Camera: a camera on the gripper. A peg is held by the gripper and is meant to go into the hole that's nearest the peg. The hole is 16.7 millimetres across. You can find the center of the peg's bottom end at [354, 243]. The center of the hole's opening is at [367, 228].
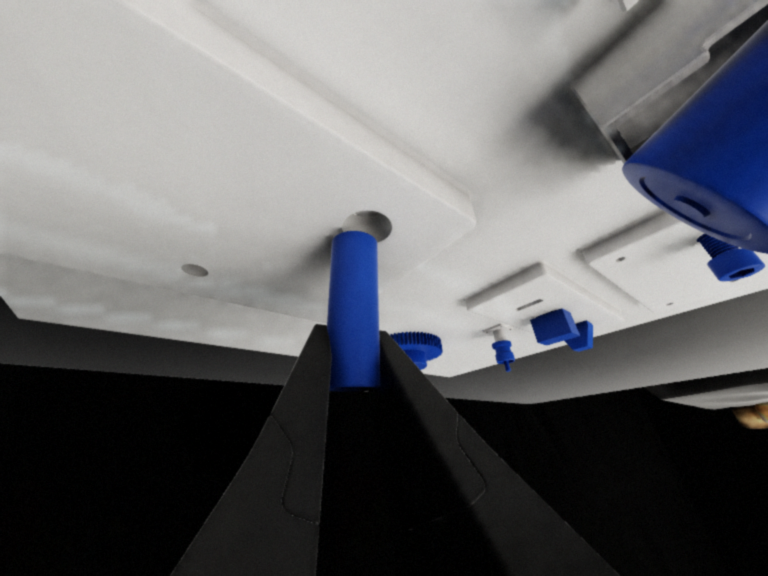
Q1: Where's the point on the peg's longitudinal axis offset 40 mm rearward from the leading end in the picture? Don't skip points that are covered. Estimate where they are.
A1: [352, 357]

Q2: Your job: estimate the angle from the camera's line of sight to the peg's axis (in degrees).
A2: 56°

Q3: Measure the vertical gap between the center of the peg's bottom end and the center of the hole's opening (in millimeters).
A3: 1.8 mm

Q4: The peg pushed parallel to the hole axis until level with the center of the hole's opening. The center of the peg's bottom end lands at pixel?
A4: [354, 239]

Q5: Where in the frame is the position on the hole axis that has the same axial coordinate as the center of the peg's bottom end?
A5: [367, 232]

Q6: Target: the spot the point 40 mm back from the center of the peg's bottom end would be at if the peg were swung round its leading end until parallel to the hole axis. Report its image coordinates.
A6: [354, 353]

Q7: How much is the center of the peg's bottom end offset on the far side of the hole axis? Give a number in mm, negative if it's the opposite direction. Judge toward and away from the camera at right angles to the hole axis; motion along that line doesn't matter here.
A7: +5.5

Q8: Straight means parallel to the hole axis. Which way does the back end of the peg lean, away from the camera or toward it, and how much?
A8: Away from the camera, 5 degrees.

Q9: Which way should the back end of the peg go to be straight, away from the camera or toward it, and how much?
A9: Toward the camera, 5 degrees.
